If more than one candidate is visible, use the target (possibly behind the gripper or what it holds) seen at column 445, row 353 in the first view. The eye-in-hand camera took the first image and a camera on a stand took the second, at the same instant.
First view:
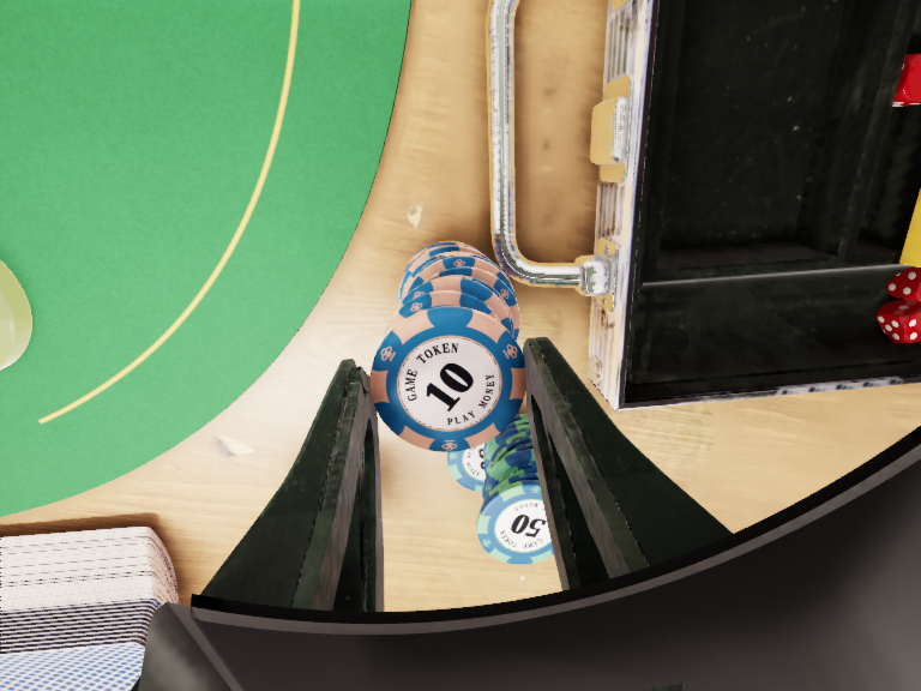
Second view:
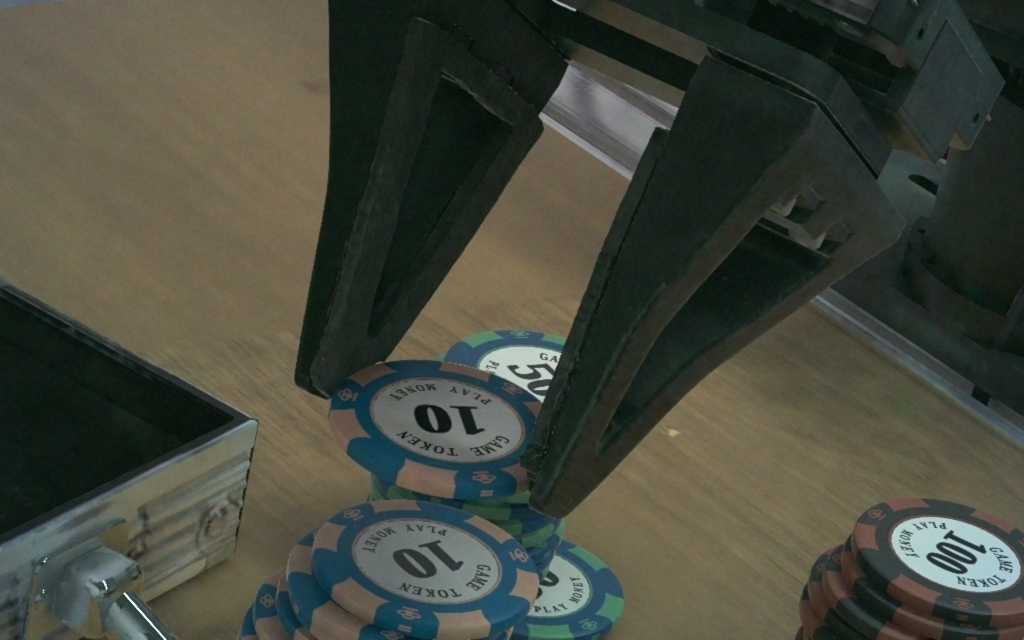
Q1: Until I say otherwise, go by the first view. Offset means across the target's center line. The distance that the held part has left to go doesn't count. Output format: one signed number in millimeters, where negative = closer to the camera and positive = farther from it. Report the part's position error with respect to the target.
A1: -3.9
